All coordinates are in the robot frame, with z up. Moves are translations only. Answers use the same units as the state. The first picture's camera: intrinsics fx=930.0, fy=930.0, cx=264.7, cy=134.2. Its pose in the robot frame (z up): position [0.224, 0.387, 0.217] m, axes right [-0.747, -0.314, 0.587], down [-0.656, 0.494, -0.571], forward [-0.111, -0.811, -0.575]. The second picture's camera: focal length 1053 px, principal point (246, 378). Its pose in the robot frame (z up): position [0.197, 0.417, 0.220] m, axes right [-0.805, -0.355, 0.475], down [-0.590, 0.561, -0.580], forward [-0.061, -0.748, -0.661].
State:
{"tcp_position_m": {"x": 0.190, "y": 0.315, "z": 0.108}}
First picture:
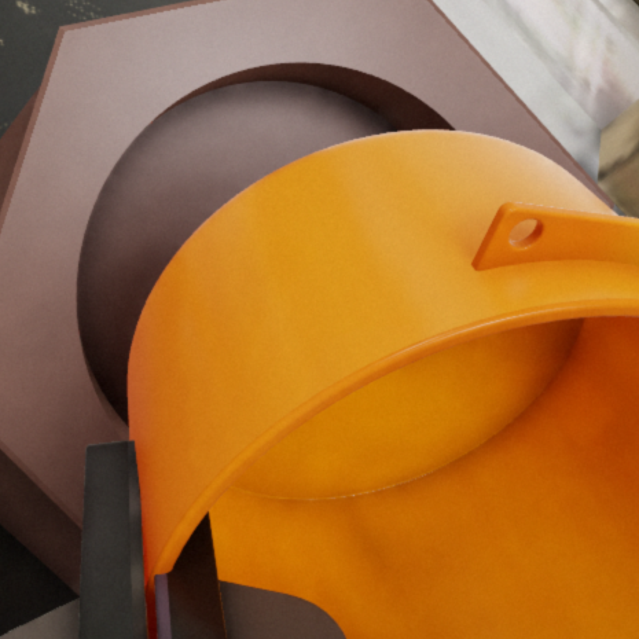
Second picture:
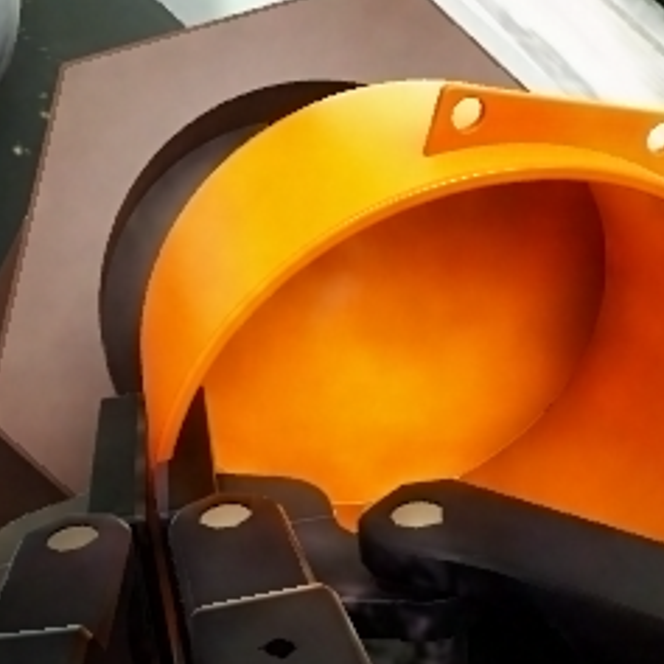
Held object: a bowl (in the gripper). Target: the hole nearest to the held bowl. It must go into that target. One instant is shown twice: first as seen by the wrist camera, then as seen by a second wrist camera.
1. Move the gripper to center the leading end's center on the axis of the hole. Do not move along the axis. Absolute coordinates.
{"x": 0.195, "y": 0.314, "z": 0.109}
